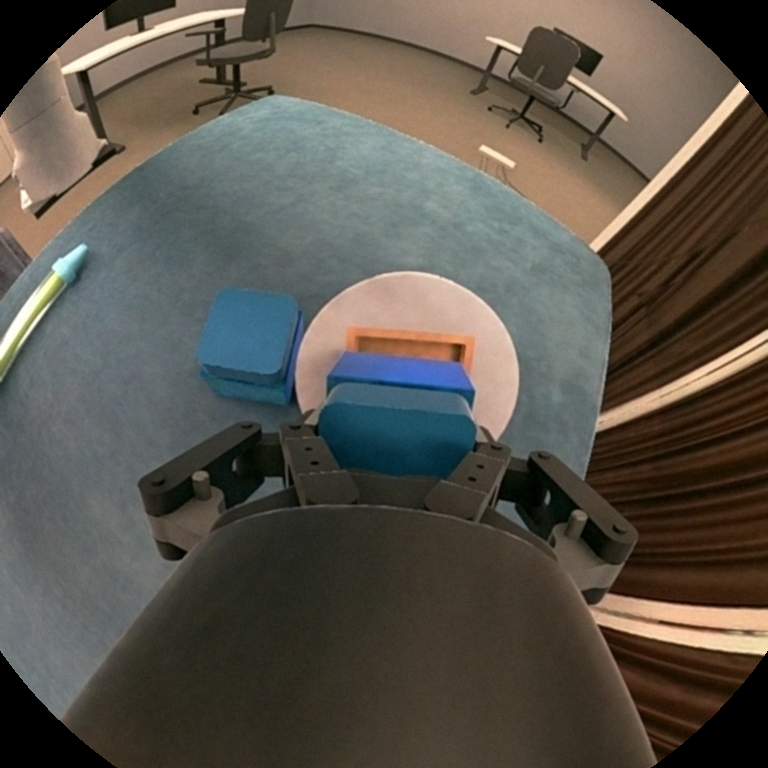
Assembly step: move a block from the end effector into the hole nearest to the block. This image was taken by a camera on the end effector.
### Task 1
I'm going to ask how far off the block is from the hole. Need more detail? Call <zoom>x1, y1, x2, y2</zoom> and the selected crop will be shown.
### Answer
<zoom>270, 280, 490, 500</zoom>
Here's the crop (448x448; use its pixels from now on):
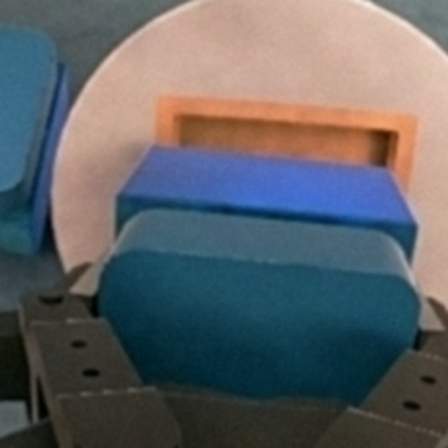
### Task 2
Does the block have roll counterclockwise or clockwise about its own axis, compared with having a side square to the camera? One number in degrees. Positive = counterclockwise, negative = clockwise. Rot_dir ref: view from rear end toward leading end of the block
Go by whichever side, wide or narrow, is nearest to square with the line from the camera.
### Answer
-1
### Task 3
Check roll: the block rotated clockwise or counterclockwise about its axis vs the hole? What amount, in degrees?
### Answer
Clockwise, 1 degree
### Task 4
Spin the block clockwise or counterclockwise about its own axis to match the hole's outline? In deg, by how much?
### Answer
Counterclockwise, 1 degree
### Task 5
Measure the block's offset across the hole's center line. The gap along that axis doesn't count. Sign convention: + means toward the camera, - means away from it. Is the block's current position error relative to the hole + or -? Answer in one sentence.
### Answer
The error is -.
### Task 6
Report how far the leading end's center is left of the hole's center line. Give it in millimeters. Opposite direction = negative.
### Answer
4
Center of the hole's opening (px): [278, 226]
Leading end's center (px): [259, 266]
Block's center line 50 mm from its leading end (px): [250, 374]
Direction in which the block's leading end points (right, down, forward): [0.07, -0.36, 0.93]
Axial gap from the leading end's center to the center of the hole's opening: 18 mm
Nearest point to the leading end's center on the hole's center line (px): [277, 253]
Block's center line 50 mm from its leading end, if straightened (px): [248, 375]
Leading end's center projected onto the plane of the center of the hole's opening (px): [262, 239]
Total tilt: 1 degree
